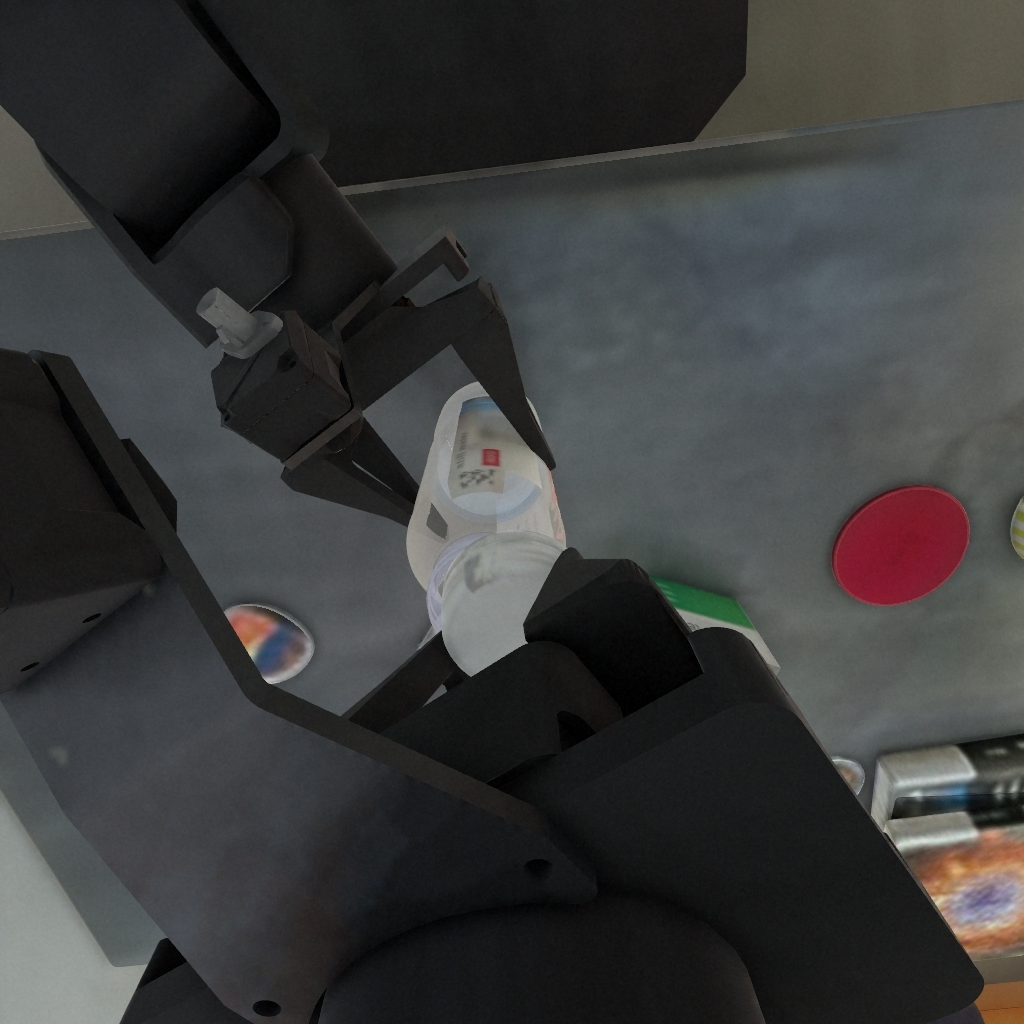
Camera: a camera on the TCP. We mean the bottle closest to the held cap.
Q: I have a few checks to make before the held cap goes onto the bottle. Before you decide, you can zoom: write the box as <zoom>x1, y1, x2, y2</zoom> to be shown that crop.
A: <zoom>380, 420, 720, 760</zoom>
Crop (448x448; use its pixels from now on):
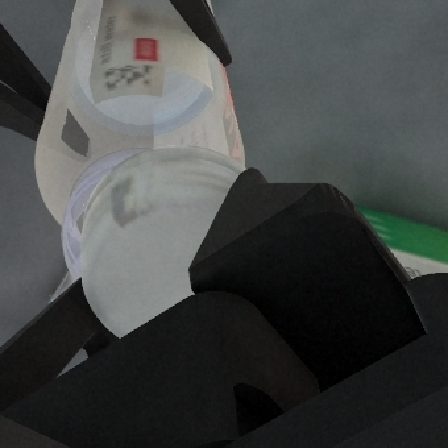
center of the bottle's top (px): (139, 250)
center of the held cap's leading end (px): (178, 227)
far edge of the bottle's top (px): (141, 312)
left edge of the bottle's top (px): (62, 252)
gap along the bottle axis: 4.0 mm
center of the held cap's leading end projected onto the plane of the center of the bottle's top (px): (177, 217)
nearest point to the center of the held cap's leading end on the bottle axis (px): (139, 260)
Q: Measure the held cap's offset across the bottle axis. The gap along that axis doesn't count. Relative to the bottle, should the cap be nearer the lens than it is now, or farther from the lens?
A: Farther
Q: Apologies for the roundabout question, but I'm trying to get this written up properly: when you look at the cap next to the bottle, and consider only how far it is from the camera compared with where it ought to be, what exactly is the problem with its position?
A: It's too close to the camera
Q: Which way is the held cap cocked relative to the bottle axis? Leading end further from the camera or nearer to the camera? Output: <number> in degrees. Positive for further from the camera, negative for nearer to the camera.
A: 0
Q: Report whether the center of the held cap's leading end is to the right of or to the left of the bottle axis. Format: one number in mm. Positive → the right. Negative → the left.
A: 8.9
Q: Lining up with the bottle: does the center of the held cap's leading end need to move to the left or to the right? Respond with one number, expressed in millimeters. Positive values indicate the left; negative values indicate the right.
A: 8.9
